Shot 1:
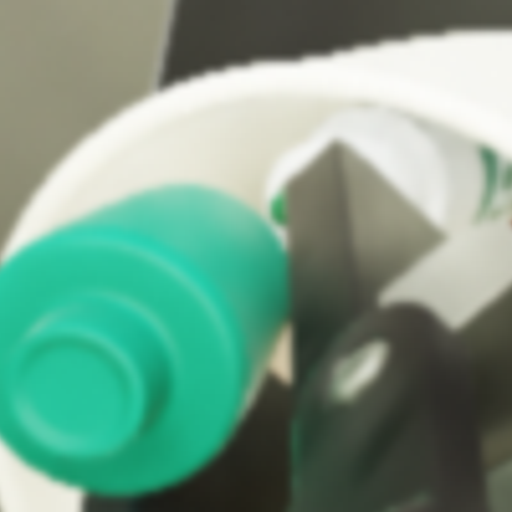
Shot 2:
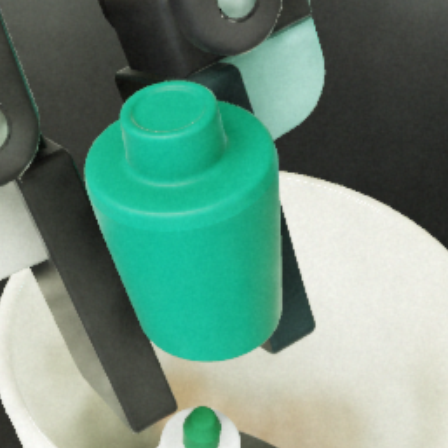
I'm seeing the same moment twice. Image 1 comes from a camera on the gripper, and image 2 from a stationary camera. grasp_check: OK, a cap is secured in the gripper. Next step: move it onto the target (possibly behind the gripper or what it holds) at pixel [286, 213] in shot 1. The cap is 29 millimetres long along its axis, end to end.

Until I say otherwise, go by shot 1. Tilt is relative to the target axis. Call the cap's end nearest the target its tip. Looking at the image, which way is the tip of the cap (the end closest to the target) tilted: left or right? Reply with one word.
left
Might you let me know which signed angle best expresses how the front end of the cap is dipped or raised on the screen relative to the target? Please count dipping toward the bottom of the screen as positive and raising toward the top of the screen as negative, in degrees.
+3°
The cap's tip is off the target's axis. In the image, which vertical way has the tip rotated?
Down
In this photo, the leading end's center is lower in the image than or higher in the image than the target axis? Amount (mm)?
0.4 mm lower
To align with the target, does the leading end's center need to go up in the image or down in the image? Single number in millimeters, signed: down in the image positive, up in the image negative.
-0.4
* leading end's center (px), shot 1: (194, 279)
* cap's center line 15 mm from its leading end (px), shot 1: (133, 329)
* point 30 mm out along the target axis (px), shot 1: (142, 314)
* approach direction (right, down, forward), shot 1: [0.25, -0.24, 0.94]
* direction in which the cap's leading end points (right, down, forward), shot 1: [0.13, -0.19, 0.97]
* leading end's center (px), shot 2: (209, 311)
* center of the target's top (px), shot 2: (202, 414)
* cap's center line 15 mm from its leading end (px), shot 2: (191, 217)
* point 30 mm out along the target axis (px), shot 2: (205, 248)
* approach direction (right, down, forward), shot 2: [0.08, 0.67, 0.74]
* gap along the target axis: 19.7 mm
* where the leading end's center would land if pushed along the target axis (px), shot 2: (206, 412)
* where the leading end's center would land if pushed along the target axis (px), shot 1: (282, 217)
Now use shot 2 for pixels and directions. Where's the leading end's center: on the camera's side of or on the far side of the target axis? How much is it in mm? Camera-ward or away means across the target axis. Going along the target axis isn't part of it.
0.4 mm to the far side
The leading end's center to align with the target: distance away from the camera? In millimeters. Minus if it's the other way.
-0.4
